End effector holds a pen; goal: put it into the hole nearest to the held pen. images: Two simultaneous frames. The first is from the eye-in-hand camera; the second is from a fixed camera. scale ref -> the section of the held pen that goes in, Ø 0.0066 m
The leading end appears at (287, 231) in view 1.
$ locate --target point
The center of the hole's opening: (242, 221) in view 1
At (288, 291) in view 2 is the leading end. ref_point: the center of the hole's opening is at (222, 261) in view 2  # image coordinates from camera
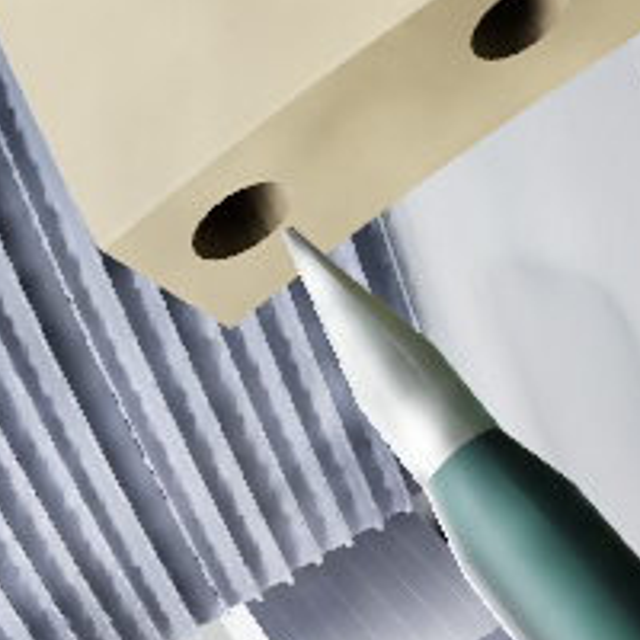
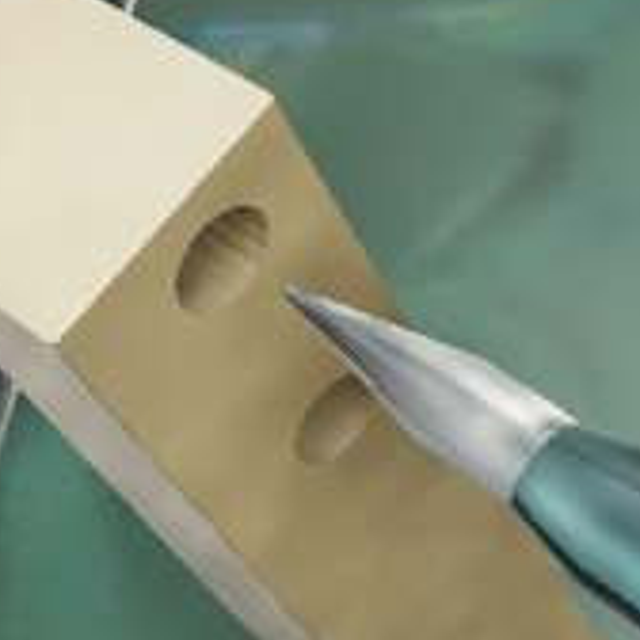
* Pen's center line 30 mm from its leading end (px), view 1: (533, 545)
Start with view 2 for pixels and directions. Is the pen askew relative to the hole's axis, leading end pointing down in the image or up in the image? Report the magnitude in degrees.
Up, 2°
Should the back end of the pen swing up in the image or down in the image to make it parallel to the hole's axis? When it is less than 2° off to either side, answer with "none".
none
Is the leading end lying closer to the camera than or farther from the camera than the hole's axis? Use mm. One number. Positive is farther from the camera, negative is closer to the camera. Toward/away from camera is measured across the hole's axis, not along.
3
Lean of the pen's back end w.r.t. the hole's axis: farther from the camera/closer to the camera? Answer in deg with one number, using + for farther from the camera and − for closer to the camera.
5
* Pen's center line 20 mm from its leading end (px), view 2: (517, 447)
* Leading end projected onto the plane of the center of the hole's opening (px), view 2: (249, 266)
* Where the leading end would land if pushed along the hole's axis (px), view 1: (264, 192)
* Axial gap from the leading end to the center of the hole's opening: 4 mm
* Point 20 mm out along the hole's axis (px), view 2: (439, 400)
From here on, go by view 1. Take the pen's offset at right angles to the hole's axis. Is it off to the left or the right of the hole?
right
